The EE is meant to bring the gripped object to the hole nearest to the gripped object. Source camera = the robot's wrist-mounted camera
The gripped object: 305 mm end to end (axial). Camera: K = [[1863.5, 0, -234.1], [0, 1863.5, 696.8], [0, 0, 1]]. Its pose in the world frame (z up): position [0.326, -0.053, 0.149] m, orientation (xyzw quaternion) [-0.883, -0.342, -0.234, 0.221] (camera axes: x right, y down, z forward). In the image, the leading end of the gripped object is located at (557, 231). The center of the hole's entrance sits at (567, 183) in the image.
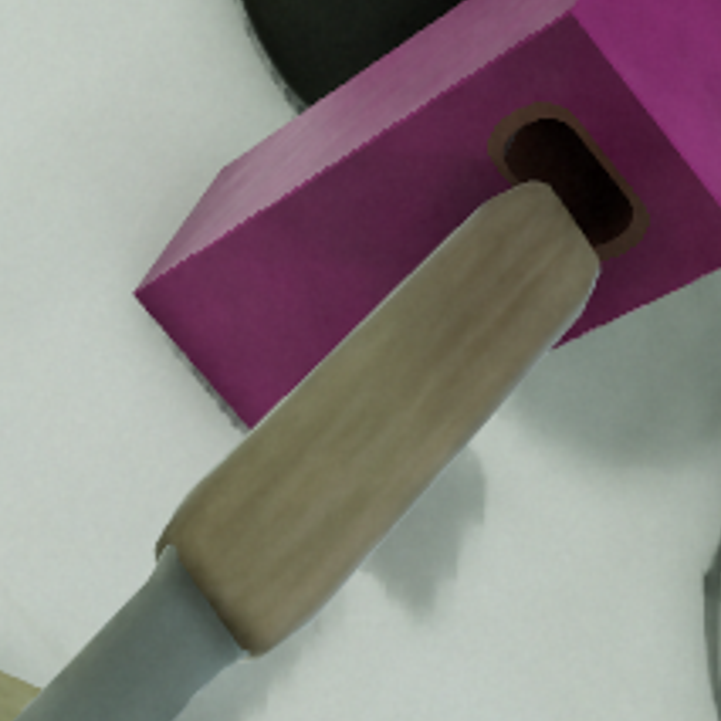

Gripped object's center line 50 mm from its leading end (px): (393, 402)
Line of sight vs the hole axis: 32 degrees
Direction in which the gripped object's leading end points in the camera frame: [0.63, -0.55, 0.55]
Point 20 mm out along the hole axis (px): (527, 263)
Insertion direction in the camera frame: [0.50, -0.67, 0.55]
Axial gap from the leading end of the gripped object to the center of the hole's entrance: 5.7 mm
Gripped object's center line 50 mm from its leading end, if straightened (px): (446, 451)
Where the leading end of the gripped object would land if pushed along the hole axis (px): (568, 209)
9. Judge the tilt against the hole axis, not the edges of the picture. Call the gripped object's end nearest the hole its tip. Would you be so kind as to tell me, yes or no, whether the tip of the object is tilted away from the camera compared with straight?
Yes
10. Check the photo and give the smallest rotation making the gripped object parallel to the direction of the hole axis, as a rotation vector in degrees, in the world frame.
[-3, 0, 10]
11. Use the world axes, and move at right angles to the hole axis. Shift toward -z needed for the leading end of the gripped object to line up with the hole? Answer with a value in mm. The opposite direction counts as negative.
-1.9
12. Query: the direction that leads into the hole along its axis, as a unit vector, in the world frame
[0.00, 1.00, 0.00]
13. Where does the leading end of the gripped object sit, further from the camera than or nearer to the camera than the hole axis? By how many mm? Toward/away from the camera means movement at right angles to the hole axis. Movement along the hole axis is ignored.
Further, 3.5 mm
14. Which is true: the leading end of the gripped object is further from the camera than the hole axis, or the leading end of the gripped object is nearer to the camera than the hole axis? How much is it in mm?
Further, 3.5 mm
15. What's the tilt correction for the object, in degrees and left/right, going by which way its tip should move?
9° left
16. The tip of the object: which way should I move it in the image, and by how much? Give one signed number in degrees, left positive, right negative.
9°
